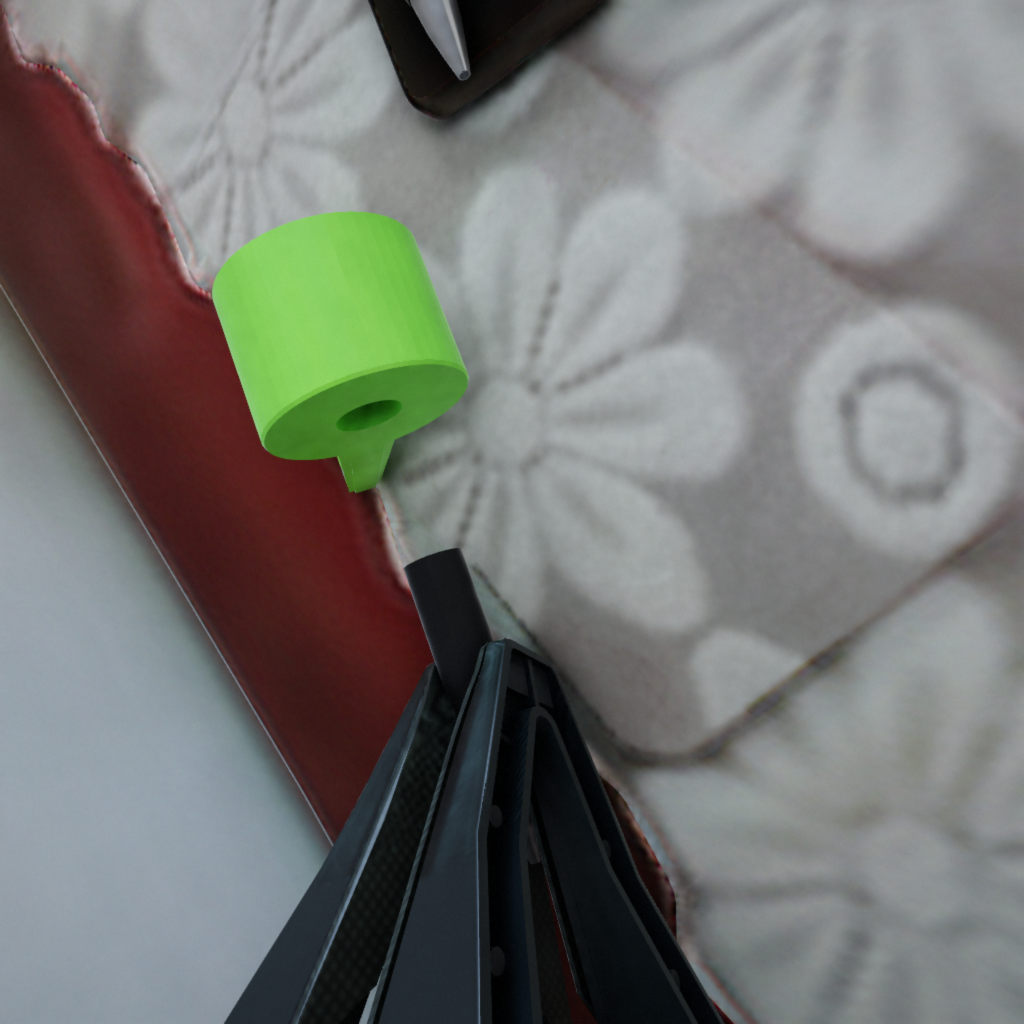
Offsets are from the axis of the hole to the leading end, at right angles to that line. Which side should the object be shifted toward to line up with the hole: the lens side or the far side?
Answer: the lens side

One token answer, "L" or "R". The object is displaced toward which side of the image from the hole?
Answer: R
